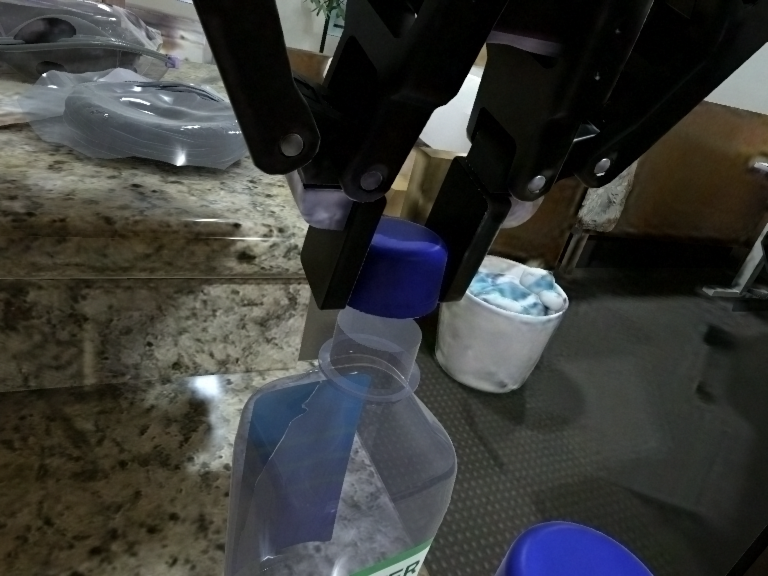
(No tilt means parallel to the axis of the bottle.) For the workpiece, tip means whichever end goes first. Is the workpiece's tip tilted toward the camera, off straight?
Yes.
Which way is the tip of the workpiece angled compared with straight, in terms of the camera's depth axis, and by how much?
Toward the camera, 2°
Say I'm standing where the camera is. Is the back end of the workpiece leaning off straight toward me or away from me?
Away
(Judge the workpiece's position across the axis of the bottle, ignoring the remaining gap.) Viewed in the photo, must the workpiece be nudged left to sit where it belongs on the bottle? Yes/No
No
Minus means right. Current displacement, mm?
1.5 mm
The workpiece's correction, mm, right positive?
1.5 mm
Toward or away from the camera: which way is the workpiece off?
Toward the camera
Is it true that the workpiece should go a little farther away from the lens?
Yes
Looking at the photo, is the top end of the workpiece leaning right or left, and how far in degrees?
Left, 3°
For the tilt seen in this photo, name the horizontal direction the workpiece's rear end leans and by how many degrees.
Left, 3°
